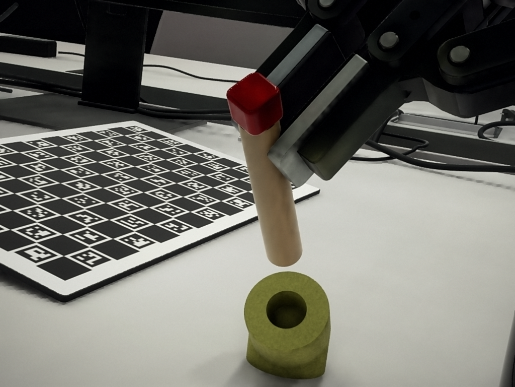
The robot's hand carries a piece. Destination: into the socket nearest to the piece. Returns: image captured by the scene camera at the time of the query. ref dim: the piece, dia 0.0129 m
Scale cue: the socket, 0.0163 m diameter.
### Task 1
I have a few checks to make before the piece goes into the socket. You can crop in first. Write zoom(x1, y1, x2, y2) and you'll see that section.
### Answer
zoom(190, 157, 420, 387)
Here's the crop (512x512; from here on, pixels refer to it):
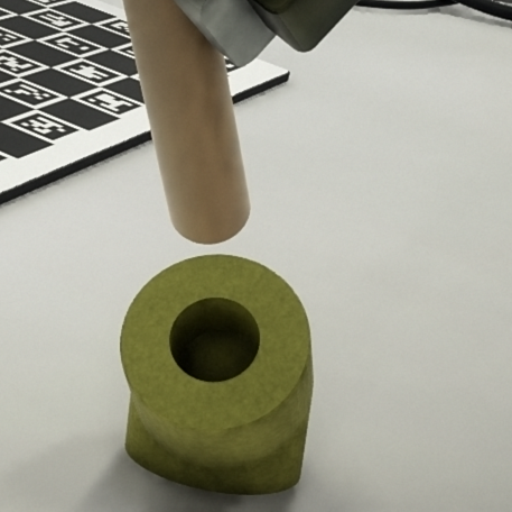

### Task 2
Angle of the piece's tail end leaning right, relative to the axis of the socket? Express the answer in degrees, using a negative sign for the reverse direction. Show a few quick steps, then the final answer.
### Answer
Leading end at (209, 207)
50 mm back along its center line: (173, 26)
If it were straight, that would be at (178, 27)
The difference has a component of 4.9 px left
At about 7.62 px/mm, that's 4.9 / 7.62 = 0.6 mm
Its tail end leans asin(0.6 / 50) = 1° that way, so its leading end points right
=> -1

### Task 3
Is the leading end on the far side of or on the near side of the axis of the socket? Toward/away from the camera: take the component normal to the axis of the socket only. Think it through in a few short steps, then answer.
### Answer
Leading end at (209, 207), socket at (214, 339)
Gap along the axis ≈ 43.2 mm
Pushed straight in, it lands at (229, 320)
Its miss has a component of 15.4 px to the far side
Scale that way ≈ 5.15 px/mm
Offset = 15.4 / 5.15 = 3.0 mm
=> far side

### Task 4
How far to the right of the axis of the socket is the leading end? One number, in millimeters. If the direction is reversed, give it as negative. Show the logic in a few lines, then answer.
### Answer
Leading end at (209, 207), socket at (214, 339)
Gap along the axis ≈ 43.2 mm
Pushed straight in, it lands at (229, 320)
Its miss has a component of 17.6 px right
Scale that way ≈ 5.56 px/mm
Offset = 17.6 / 5.56 = 3.2 mm
=> +3.2

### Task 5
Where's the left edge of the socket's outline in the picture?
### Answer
(169, 347)

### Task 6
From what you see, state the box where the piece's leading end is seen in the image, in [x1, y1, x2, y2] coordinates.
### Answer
[168, 172, 250, 244]

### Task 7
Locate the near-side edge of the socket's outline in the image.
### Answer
(222, 381)

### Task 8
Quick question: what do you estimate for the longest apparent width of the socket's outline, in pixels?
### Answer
91 px

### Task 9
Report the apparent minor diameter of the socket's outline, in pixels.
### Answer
84 px

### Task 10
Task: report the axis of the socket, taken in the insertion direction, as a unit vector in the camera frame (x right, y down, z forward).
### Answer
[0.11, 0.54, 0.84]

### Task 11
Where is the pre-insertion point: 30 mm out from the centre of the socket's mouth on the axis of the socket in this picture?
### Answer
(200, 265)

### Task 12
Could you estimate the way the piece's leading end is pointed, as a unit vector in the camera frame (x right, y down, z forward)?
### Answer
[0.13, 0.54, 0.83]
